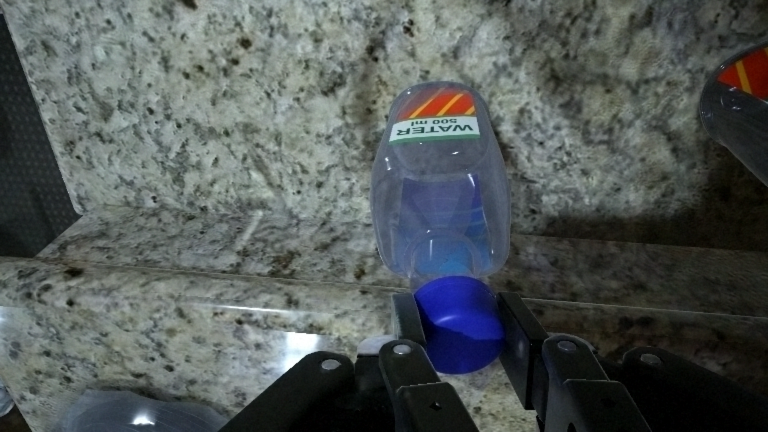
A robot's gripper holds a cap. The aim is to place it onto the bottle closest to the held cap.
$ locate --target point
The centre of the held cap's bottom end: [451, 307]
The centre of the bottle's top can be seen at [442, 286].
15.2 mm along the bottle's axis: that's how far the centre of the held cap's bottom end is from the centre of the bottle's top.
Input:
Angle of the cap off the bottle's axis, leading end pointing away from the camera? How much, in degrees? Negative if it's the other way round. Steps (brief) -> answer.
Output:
If it were straight, the cap would be seen about 42° from end-on
It's seen about 46° from end-on
Its back end leans 46 - 42 = 4° further from the camera, so its leading end points nearer to the camera
Final answer: -4
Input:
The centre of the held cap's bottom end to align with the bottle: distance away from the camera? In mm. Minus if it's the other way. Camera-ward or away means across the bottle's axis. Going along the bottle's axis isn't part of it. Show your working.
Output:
Leading end at [451, 307], bottle at [442, 286]
Gap along the axis ≈ 15.2 mm
Pushed straight on, it lands at [451, 280]
Its miss has a component of 5.8 px nearer to the camera
Scale that way ≈ 2.05 px/mm
Offset = 5.8 / 2.05 = 2.8 mm
Final answer: 2.8
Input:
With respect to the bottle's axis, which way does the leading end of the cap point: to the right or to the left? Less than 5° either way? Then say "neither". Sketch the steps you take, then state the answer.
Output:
Leading end at [451, 307]
10 mm back along its center line: [456, 329]
If it were straight, that would be at [452, 328]
The difference has a component of 3.7 px to the right
At about 3.02 px/mm, that's 3.7 / 3.02 = 1.2 mm
Its back end leans asin(1.2 / 10) = 7° that way, so its leading end points to the left
Final answer: left
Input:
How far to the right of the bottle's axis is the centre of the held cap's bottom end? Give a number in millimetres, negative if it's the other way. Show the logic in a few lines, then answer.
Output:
Leading end at [451, 307], bottle at [442, 286]
Gap along the axis ≈ 15.2 mm
Pushed straight on, it lands at [451, 280]
Its miss has a component of 8.5 px to the right
Scale that way ≈ 2.65 px/mm
Offset = 8.5 / 2.65 = 3.2 mm
Final answer: 3.2
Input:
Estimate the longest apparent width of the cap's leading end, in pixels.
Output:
89
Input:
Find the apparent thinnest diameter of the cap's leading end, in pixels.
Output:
63
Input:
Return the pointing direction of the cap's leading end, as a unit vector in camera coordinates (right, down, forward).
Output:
[-0.03, -0.56, 0.83]
